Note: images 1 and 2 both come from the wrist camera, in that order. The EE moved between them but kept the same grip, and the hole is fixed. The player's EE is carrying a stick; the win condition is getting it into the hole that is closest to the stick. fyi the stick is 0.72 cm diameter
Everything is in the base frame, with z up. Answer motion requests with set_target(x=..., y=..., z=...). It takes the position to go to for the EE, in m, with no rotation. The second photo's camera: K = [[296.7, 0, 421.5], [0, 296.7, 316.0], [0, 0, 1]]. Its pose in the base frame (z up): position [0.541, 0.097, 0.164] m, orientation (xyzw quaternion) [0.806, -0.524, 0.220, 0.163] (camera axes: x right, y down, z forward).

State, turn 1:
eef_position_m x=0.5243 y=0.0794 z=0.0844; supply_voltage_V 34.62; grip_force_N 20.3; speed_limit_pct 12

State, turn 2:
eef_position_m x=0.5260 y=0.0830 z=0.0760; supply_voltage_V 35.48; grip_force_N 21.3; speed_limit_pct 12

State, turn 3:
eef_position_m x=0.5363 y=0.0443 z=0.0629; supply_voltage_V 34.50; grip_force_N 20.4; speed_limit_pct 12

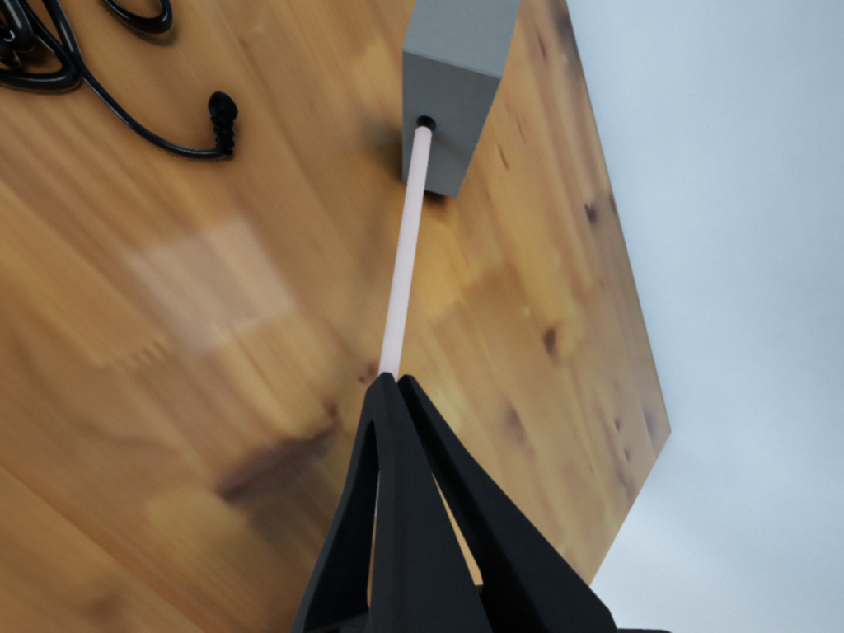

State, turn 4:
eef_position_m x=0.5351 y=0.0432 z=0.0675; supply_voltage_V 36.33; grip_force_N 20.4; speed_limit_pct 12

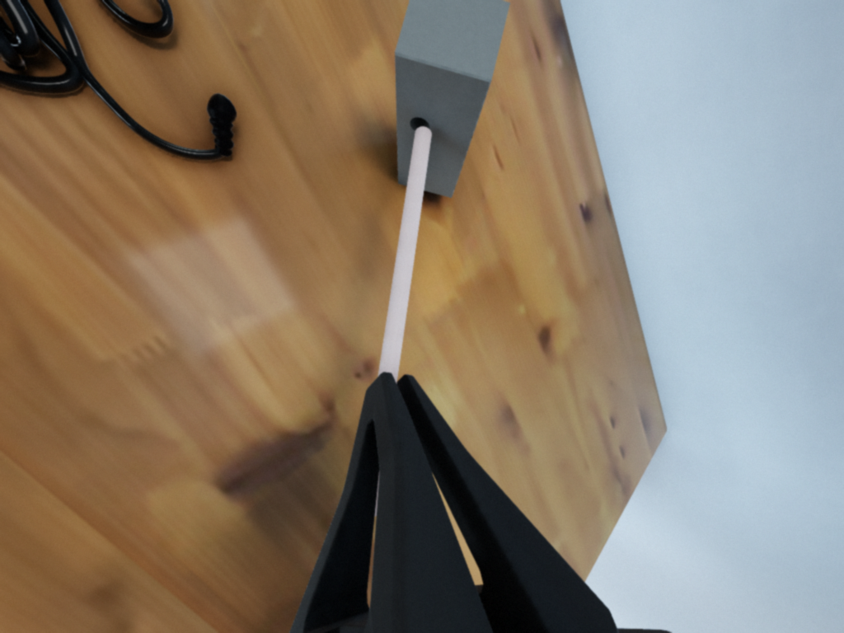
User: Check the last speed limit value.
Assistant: 12%
